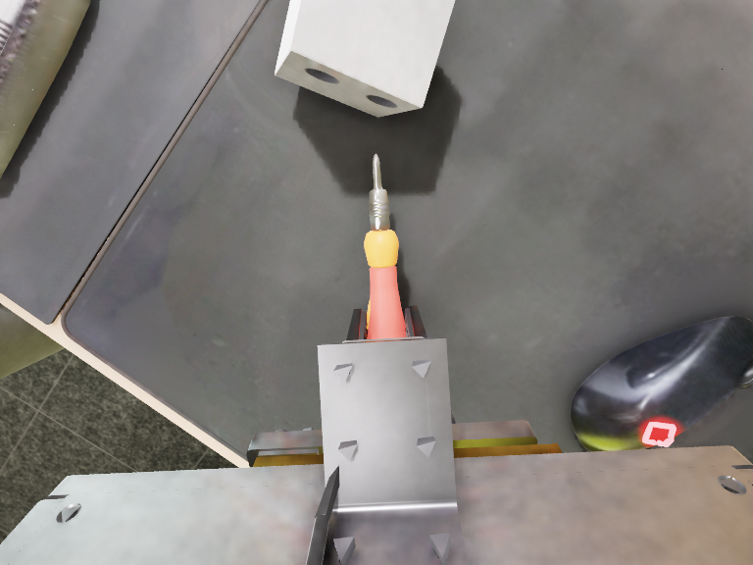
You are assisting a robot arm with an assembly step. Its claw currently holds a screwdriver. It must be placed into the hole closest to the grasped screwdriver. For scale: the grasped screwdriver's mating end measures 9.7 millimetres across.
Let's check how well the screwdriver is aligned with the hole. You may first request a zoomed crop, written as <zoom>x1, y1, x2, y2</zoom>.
<zoom>280, 50, 450, 220</zoom>
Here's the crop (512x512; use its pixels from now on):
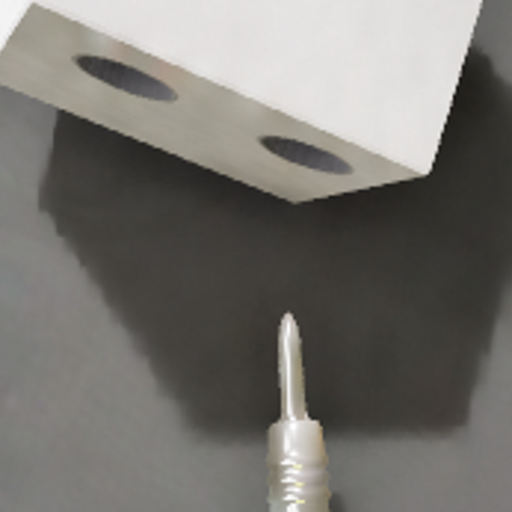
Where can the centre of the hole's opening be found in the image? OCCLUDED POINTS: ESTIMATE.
(305, 155)
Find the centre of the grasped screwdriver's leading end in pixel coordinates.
(287, 313)
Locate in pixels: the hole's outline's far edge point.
(302, 165)
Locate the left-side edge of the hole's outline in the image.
(260, 140)
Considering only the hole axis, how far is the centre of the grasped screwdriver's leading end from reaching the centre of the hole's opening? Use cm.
2.21 cm
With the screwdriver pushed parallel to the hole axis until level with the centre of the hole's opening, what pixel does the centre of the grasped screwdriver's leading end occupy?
(330, 163)
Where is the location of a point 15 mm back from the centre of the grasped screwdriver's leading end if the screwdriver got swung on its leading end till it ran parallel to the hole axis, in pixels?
(259, 411)
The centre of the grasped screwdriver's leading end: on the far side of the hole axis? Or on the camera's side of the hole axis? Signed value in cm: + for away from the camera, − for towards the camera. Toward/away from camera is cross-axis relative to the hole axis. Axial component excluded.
-0.04
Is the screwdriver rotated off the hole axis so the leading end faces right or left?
Left
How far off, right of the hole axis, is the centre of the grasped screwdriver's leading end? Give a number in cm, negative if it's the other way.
0.39
